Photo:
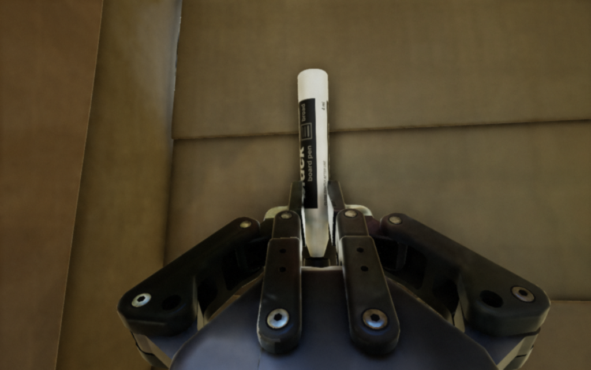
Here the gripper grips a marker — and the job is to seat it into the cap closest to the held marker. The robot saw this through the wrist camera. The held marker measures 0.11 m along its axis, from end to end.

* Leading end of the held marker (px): [317, 255]
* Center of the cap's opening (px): [316, 259]
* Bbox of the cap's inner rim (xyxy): [304, 258, 328, 260]
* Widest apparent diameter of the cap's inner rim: 24 px
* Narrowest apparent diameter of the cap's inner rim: 2 px
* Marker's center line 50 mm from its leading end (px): [314, 172]
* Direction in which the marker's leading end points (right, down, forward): [0.02, 1.00, -0.05]
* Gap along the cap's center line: 1.9 mm
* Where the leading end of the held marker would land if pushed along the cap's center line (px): [317, 259]
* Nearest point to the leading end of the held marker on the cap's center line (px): [316, 256]

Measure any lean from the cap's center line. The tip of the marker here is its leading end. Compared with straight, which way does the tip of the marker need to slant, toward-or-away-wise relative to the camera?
Toward the camera

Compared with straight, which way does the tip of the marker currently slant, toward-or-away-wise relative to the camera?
Away from the camera

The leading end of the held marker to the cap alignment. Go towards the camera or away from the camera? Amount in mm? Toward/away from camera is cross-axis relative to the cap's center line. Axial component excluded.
Can't tell exactly from this view: somewhere between 17.0 mm towards and 11.0 mm away. A closer look or another angle would help.
